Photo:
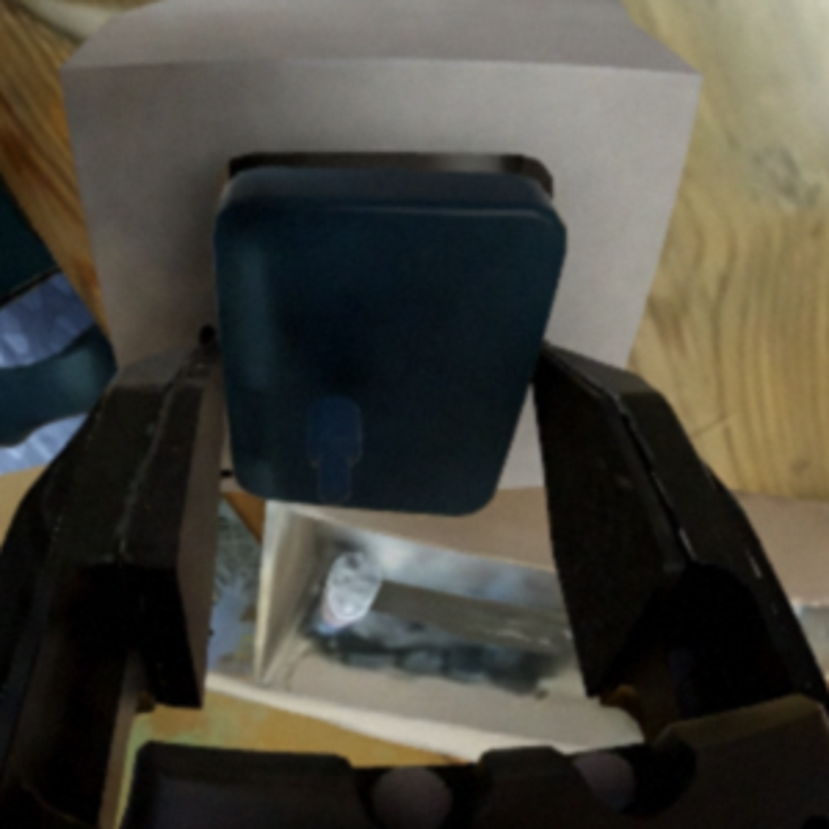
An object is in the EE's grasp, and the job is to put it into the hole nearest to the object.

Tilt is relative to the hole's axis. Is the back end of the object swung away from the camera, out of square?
No
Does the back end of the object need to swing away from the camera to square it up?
Yes
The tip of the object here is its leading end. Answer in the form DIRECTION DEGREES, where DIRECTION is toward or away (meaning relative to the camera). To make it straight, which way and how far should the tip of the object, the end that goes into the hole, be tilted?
toward 3
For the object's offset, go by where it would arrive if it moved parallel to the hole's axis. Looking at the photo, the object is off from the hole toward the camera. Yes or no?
Yes
